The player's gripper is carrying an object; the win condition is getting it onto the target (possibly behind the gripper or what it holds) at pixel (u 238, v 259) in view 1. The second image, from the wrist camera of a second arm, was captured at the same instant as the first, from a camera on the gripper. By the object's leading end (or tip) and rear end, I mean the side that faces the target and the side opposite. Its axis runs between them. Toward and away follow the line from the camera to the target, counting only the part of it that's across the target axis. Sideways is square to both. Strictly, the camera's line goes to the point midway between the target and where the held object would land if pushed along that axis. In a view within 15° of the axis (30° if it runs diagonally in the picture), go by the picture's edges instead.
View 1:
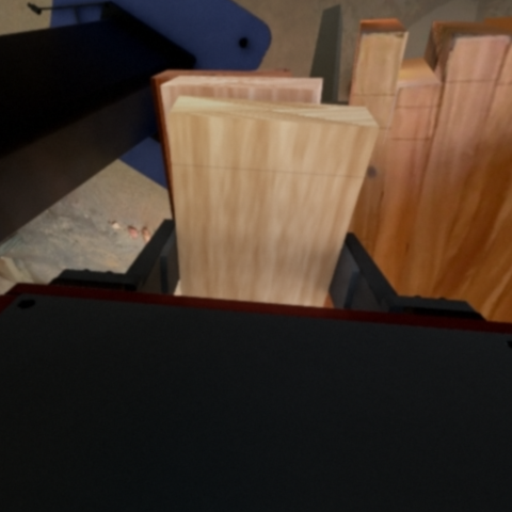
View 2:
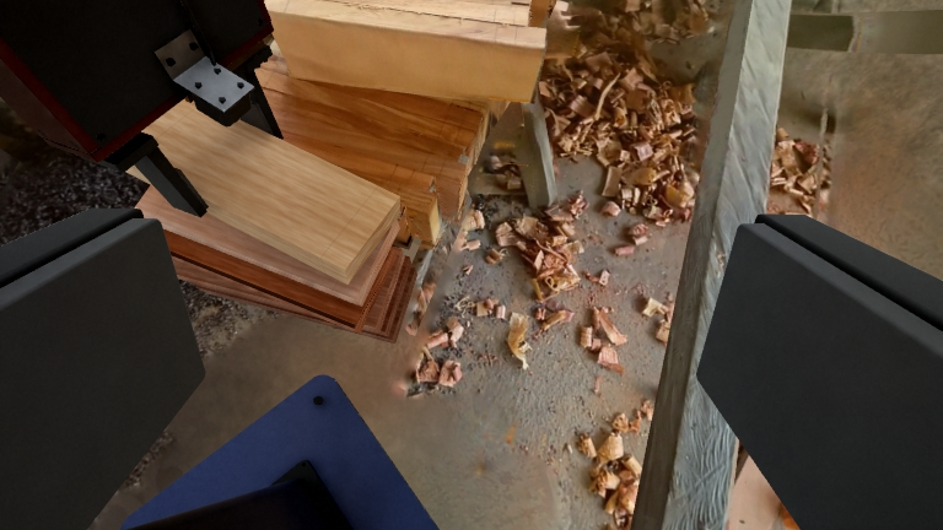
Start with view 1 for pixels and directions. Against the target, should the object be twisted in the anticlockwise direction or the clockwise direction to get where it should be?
anticlockwise
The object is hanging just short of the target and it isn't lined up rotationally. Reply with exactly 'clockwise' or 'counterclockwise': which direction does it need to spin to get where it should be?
counterclockwise
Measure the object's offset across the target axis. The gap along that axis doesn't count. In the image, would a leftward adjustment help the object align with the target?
Yes
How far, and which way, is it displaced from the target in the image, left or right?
11.6 mm right
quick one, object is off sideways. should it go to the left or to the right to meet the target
to the left
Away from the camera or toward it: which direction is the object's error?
Toward the camera.
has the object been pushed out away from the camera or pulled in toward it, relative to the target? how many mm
pulled in toward the camera, 3.7 mm
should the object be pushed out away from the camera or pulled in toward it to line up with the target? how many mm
pushed out away from the camera, 3.7 mm
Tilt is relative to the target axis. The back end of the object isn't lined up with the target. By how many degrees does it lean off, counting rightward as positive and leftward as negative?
+13°
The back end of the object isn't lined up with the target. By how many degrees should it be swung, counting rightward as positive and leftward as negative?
-13°
